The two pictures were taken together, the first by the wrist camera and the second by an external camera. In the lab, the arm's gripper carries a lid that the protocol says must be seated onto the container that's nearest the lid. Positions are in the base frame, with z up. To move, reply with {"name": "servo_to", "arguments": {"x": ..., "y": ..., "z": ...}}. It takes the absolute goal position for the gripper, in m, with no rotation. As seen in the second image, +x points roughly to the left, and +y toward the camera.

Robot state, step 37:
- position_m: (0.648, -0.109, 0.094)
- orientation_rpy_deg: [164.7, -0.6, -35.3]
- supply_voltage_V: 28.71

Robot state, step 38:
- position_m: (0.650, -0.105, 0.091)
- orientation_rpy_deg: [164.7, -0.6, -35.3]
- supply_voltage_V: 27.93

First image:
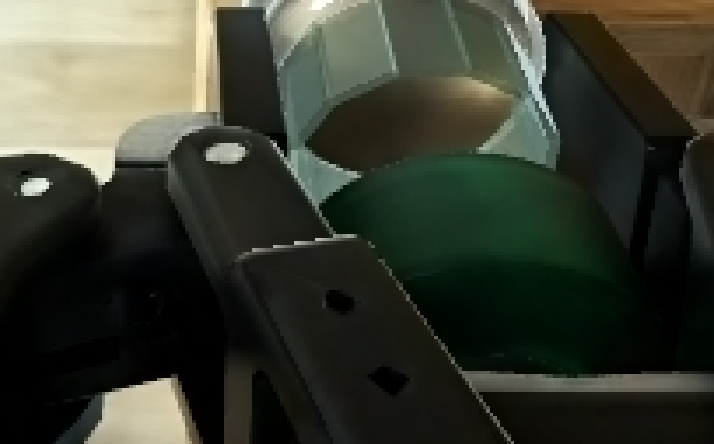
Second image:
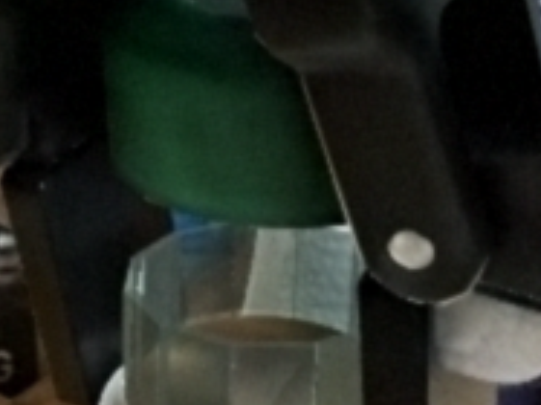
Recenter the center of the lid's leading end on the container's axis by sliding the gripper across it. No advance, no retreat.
{"name": "servo_to", "arguments": {"x": 0.651, "y": -0.102, "z": 0.091}}
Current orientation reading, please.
[164.7, -0.6, -35.3]
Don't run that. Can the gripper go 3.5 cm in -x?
{"name": "servo_to", "arguments": {"x": 0.615, "y": -0.105, "z": 0.091}}
